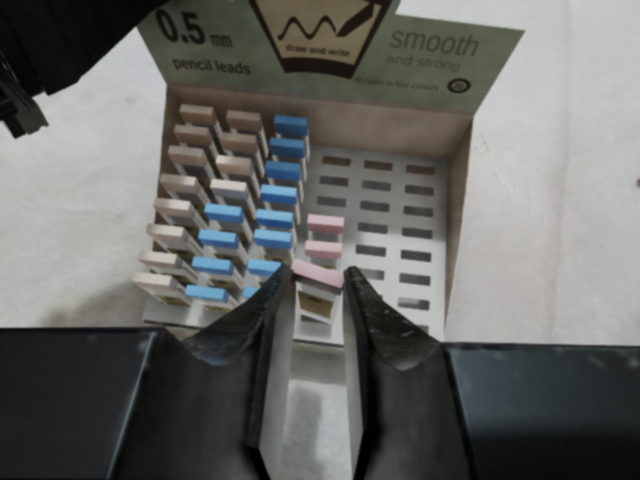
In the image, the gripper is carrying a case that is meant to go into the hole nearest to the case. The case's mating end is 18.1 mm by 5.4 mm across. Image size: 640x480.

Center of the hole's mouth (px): [317, 317]
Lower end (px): [316, 314]
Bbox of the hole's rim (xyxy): [300, 310, 333, 324]
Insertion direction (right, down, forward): [0.00, 0.34, 0.94]
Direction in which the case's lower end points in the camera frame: [-0.01, 0.34, 0.94]
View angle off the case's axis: 10 degrees
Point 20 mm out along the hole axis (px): [316, 310]
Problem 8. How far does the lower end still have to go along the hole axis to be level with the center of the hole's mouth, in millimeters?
Unclear when looking along the axis: roughly 19 to 44 mm. A side view would settle it.
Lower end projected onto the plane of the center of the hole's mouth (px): [317, 323]
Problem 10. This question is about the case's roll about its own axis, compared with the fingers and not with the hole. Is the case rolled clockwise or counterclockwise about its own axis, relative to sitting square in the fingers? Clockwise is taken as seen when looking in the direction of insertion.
Clockwise
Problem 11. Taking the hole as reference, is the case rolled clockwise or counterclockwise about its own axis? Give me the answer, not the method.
Clockwise
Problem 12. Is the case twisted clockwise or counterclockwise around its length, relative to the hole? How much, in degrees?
Clockwise, 12 degrees
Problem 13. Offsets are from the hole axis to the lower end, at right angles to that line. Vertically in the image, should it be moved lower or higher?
Higher
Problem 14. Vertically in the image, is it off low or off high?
Low
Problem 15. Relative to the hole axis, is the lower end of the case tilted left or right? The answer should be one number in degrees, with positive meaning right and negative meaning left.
-1
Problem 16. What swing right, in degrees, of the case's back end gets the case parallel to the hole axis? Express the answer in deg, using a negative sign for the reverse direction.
-1
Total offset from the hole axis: 3.2 mm
